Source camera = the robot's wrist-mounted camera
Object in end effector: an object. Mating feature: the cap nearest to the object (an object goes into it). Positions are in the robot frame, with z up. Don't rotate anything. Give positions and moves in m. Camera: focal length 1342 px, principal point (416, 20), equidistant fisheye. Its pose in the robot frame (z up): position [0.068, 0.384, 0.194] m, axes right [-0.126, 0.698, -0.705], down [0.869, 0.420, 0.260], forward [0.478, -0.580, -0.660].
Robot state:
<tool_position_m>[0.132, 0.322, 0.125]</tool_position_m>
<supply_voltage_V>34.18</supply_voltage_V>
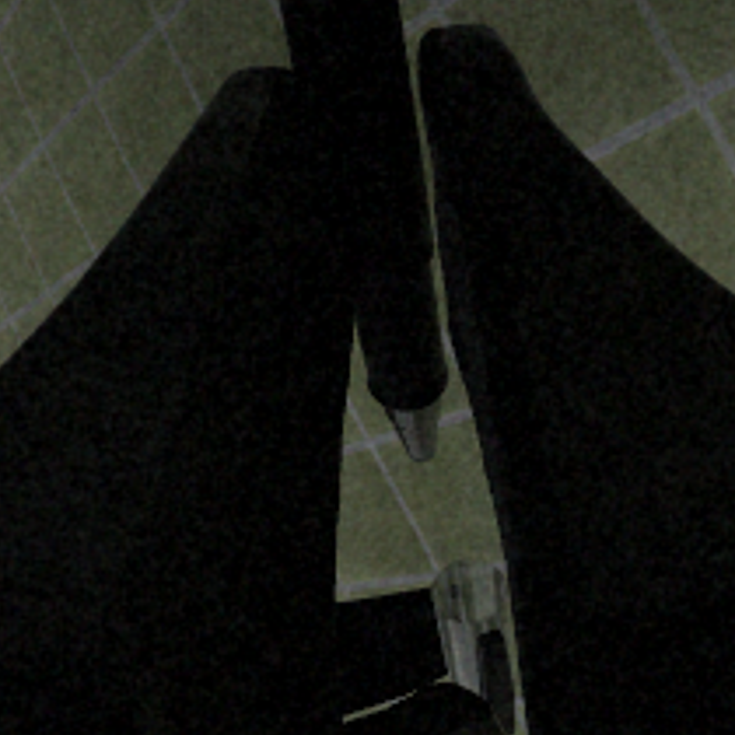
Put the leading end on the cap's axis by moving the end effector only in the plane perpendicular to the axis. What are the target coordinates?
[0.132, 0.327, 0.125]
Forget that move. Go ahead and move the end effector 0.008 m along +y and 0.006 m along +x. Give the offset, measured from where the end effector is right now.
[0.006, 0.008, 0.000]
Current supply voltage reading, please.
34.18 V
